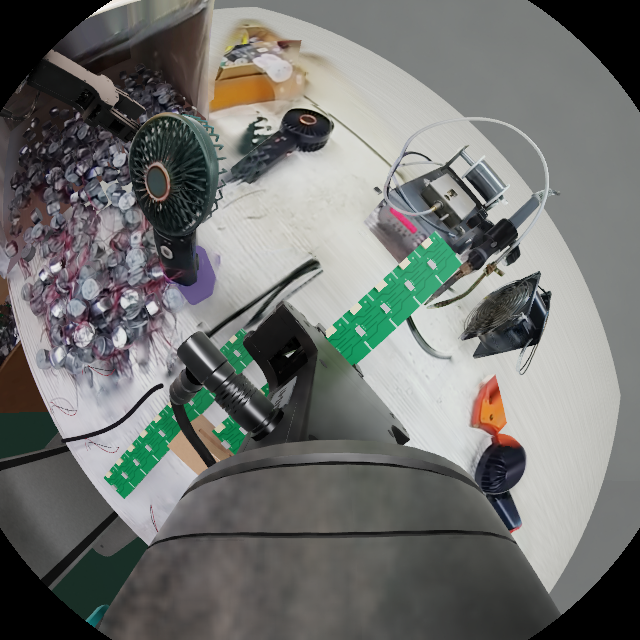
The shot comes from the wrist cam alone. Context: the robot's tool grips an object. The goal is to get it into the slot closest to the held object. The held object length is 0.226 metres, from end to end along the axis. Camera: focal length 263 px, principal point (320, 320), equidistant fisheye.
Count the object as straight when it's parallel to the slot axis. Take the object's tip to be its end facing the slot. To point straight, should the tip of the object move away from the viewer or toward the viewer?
toward
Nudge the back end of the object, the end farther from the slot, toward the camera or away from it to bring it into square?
Away from it
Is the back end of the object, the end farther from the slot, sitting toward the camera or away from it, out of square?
Toward the camera
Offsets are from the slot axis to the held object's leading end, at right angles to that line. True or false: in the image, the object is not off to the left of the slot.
True
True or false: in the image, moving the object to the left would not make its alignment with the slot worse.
True
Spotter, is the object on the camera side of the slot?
No
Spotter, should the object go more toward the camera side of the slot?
Yes
